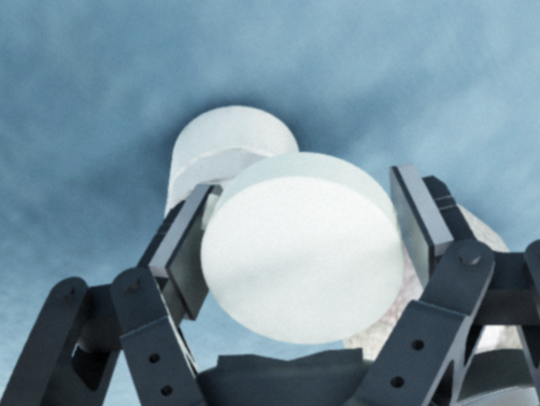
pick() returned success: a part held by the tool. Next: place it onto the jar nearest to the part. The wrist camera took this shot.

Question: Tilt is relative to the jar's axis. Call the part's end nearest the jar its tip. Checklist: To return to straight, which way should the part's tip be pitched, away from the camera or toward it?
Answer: The tip should be pitched 13° toward the camera.
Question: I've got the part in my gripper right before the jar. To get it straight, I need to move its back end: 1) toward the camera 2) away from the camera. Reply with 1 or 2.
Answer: 2
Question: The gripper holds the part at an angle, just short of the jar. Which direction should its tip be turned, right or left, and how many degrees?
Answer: Left, 10 degrees
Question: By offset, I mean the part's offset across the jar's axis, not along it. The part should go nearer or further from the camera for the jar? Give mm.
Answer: Further, 21.3 mm.
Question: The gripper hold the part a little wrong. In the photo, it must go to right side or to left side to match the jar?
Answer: Left side
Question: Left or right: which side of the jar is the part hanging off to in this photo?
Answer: right
